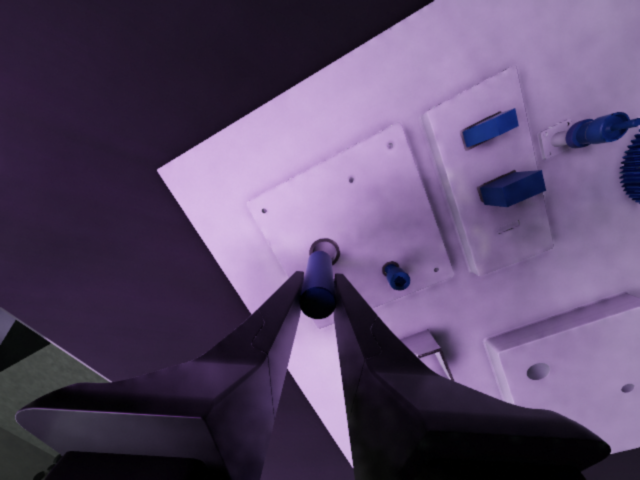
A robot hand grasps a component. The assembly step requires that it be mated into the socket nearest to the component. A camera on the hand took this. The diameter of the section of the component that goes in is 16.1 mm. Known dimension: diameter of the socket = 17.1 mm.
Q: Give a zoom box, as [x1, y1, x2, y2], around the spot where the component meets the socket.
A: [280, 210, 380, 310]
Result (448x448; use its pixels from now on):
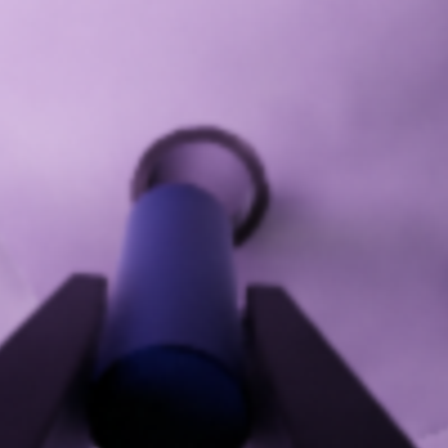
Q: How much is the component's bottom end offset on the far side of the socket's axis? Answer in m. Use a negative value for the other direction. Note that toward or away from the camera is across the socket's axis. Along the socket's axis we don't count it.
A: 0.004
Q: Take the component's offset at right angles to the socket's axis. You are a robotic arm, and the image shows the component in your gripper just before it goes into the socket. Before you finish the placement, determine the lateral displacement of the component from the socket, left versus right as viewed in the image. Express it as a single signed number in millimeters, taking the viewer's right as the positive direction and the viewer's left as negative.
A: -3 mm
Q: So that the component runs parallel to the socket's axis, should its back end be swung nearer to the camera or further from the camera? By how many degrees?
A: 0°
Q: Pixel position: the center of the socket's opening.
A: [199, 193]
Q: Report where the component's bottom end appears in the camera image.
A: [178, 231]
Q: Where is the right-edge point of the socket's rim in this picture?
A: [253, 198]
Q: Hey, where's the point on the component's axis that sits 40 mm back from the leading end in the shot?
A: [172, 370]
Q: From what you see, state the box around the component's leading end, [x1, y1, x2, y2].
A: [125, 180, 231, 280]
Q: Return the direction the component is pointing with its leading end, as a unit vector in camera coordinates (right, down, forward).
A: [0.01, -0.26, 0.96]
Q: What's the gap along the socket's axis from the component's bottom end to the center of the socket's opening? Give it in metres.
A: 0.008 m
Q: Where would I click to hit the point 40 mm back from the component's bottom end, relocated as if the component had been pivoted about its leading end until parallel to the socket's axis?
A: [164, 369]
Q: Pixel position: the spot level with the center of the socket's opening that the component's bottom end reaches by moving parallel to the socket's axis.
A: [179, 214]
